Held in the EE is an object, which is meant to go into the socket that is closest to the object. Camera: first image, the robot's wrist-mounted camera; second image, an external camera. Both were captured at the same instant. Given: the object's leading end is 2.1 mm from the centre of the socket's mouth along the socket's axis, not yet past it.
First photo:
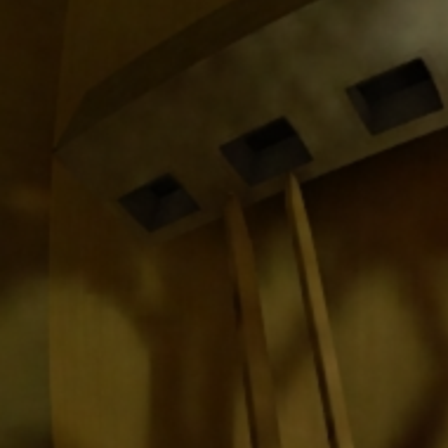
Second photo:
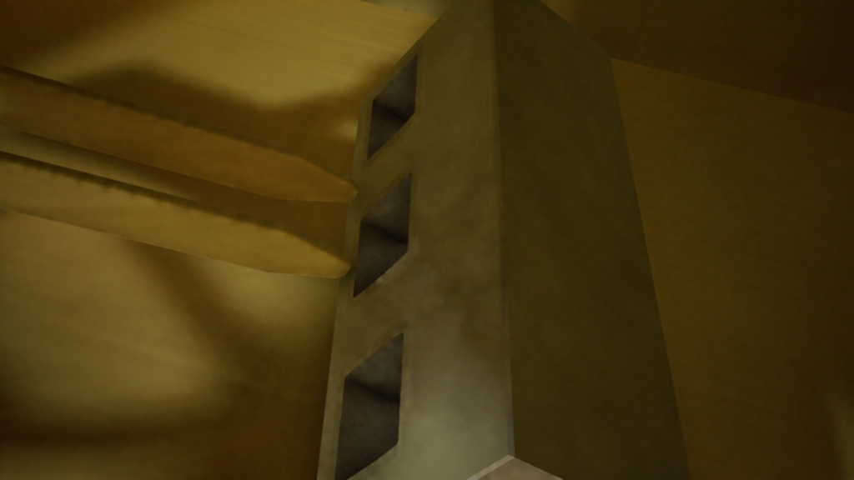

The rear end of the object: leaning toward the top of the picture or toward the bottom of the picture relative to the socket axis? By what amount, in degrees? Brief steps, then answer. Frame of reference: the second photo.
Leading end at (351, 229)
50 mm back along its center line: (140, 174)
If it were straight, that would be at (162, 126)
The difference has a component of 53.0 px toward the bottom of the picture
At about 4.55 px/mm, that's 53.0 / 4.55 = 11.6 mm
Its rear end leans asin(11.6 / 50) = 13° that way, so its leading end points toward the top of the picture
Answer: down, 13°
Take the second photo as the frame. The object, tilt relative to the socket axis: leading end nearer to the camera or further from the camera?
nearer
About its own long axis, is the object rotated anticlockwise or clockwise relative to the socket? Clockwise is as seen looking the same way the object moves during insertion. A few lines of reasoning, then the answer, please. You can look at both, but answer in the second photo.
Across its leading end, its midline runs from (347, 272) to (355, 188)
Matched to the socket, that would run from (350, 268) to (352, 193)
So it's rolled about 9° clockwise
Answer: clockwise
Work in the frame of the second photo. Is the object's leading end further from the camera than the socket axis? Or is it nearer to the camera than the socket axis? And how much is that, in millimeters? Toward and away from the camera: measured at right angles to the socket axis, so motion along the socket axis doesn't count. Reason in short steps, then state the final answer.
The second photo: leading end at (351, 229), socket at (382, 234)
The first photo: leading end at (261, 186), socket at (266, 153)
Let g be the gap along the axis, d the offset away from the second photo's camera, and s the offset downward in the second photo
s ≈ 2.5 mm
In the second photo it looks 7.1 mm out along the axis: 0.92 g + 0.4 d = 7.1
In the first photo it looks 11.8 mm out along the axis: 0.6 g + 0.78 d + 0.17 s = 11.8
Solving: g = 2.1 mm, d = 13.0 mm
Answer: further, 13.0 mm
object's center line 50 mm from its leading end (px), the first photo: (282, 315)
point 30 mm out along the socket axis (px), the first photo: (259, 214)
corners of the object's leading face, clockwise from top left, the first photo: (225, 193), (290, 169), (297, 181), (234, 203)
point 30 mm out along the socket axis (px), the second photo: (270, 172)
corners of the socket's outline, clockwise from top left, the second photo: (360, 217), (411, 170), (407, 253), (352, 300)
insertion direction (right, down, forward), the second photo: [0.78, 0.44, 0.44]
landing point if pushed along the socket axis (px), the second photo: (359, 233)
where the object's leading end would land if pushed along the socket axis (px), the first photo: (262, 183)
